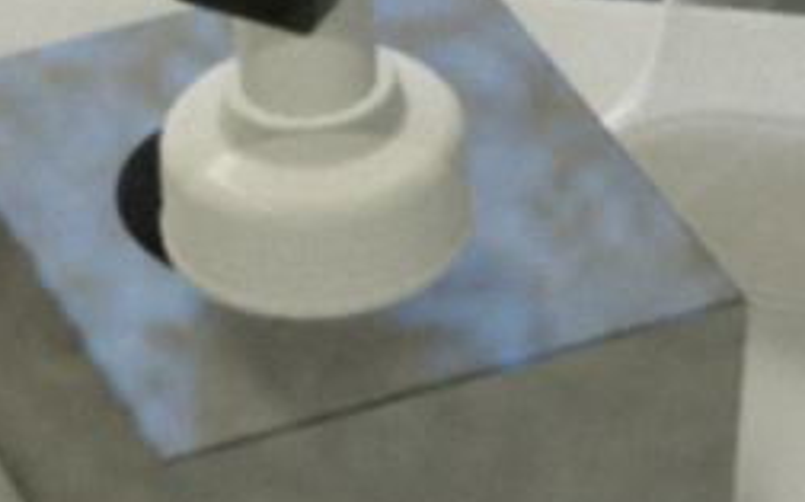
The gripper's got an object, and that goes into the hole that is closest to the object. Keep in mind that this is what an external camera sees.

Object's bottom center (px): (319, 223)
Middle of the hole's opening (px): (271, 192)
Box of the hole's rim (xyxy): [116, 100, 426, 289]
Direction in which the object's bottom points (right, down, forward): [0.07, 0.79, 0.61]
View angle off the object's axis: 53°
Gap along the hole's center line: 7 mm
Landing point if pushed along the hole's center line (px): (318, 263)
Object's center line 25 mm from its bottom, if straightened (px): (320, 70)

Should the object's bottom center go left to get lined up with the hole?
Yes

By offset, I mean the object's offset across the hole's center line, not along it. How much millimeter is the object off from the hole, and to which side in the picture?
6 mm to the right

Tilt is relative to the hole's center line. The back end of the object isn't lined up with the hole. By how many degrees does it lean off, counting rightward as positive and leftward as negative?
-4°

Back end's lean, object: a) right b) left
b

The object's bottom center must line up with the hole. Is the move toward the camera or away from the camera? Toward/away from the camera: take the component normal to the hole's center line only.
Away

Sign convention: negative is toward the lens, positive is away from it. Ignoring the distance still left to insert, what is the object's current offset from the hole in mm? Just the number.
-16
